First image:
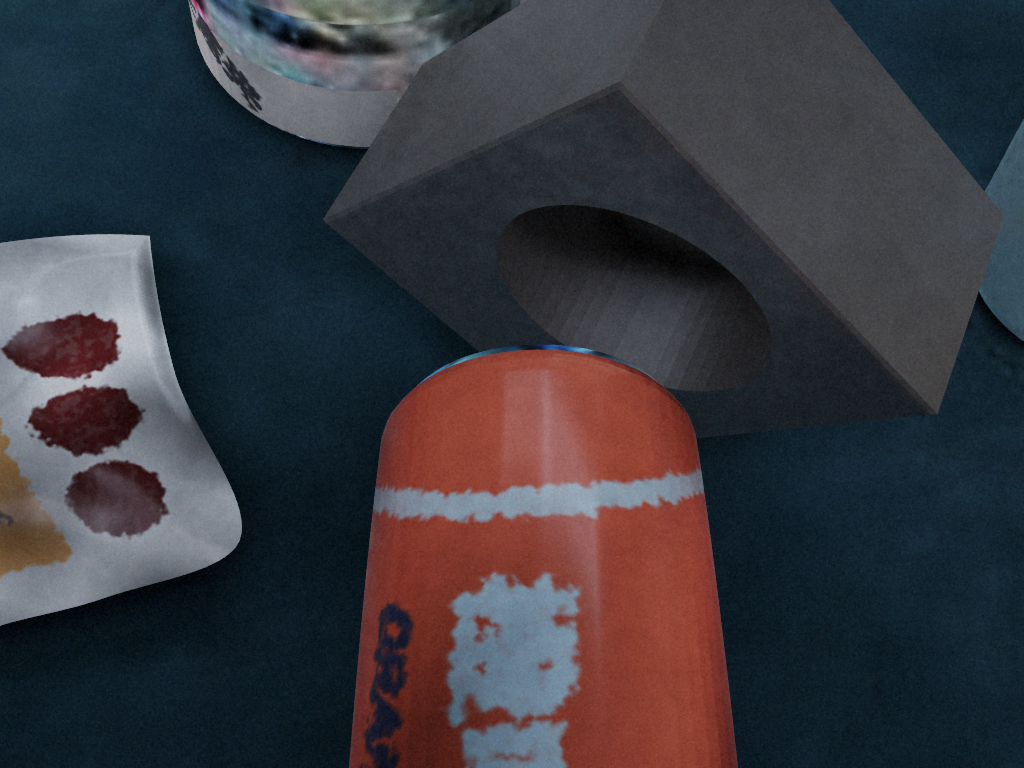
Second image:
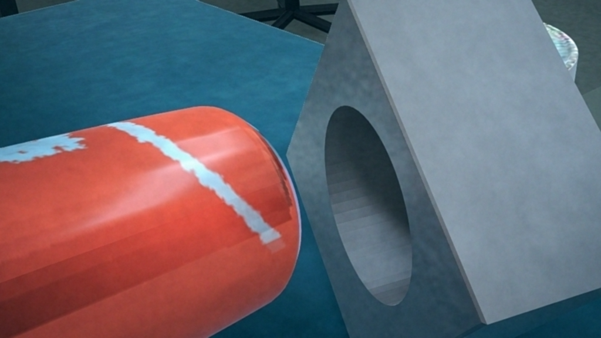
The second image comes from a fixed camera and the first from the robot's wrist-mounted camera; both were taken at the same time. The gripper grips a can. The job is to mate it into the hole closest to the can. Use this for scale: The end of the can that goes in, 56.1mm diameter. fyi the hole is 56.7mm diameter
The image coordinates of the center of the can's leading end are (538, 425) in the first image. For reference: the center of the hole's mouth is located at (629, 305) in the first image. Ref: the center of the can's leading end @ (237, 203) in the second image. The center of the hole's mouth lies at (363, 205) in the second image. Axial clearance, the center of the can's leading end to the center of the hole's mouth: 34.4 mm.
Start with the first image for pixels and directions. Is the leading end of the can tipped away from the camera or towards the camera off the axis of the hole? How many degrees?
13 degrees away
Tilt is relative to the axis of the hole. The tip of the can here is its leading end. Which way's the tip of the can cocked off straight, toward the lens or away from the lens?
Away
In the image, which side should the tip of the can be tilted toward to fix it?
Right
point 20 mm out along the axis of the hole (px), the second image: (296, 223)
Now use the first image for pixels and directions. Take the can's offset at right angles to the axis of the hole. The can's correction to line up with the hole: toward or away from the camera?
Away
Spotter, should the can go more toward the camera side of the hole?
No
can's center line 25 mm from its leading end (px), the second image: (158, 232)
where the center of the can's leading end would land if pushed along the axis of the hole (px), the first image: (613, 274)
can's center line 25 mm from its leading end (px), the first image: (539, 553)
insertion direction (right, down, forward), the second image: [0.93, -0.22, 0.28]
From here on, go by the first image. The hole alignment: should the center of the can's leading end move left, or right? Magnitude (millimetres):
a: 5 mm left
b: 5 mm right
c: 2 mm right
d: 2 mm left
b
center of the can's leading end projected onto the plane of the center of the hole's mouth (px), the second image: (356, 173)
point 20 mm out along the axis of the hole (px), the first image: (588, 389)
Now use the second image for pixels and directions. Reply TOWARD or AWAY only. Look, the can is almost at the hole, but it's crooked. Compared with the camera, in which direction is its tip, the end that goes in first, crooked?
AWAY
